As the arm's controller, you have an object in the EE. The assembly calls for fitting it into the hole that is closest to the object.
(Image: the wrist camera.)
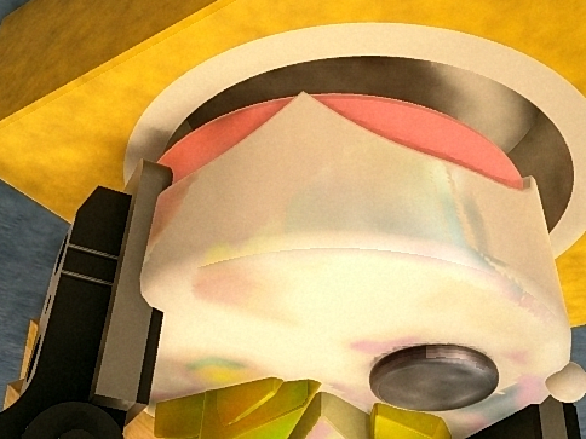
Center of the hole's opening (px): (359, 204)
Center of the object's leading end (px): (329, 227)
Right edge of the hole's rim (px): (567, 205)
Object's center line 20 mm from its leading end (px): (331, 327)
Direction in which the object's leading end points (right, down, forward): [0.03, -0.79, 0.61]
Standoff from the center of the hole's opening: 0.0037 m
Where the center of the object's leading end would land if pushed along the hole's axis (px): (330, 210)

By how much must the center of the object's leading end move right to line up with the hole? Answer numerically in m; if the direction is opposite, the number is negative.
+0.0052

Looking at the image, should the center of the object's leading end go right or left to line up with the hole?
Right

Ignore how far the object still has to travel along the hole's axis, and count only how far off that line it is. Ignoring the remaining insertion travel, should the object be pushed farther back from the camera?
No.

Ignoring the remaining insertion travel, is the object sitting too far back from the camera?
Yes.

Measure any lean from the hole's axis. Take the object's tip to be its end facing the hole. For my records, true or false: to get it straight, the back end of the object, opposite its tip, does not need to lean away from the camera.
False

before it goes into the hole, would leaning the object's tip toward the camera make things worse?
no

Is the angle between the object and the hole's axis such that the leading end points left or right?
Left

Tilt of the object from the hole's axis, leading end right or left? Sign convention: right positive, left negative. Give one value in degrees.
-2
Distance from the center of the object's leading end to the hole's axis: 0.0055 m
